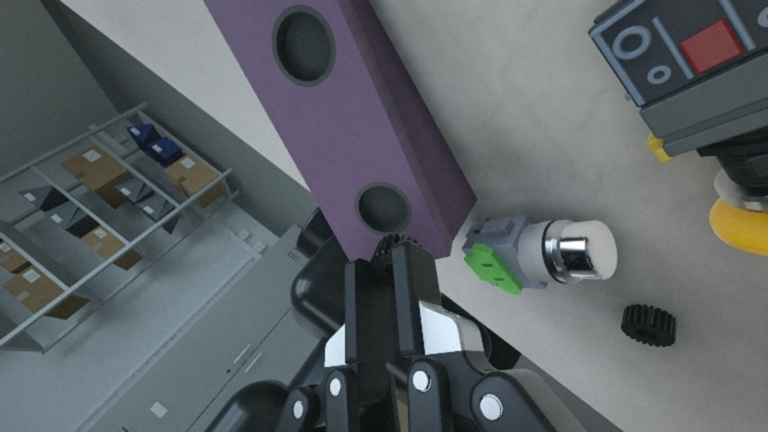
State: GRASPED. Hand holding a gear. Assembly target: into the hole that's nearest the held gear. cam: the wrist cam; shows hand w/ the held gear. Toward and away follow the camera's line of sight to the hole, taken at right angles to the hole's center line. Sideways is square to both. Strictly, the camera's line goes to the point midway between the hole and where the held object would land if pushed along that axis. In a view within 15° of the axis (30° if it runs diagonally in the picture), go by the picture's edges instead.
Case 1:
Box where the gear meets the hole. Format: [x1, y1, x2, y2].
[340, 130, 530, 320]
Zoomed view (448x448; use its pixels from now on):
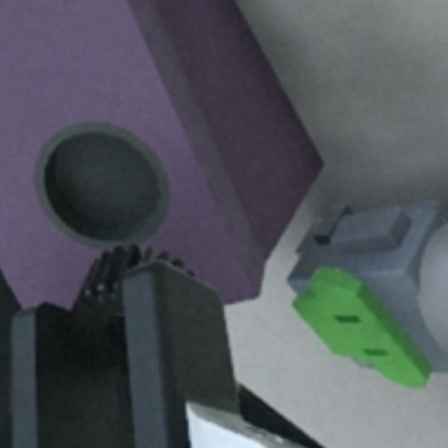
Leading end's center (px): (144, 289)
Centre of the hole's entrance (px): (100, 188)
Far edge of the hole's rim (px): (77, 233)
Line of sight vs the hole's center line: 31°
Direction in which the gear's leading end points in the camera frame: [0.26, -0.55, 0.79]
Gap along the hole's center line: 18.0 mm
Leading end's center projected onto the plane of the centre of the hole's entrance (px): (164, 242)
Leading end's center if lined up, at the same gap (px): (71, 230)

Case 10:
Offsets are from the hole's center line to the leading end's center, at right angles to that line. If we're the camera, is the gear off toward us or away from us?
away from us

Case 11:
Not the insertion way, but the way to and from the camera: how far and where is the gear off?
3.8 mm too far from the camera

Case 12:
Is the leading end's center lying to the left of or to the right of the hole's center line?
Right

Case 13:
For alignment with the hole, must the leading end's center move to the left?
Yes

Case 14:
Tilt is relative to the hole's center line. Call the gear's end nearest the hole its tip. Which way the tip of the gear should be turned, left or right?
It should be turned to the right.
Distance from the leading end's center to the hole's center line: 17.3 mm
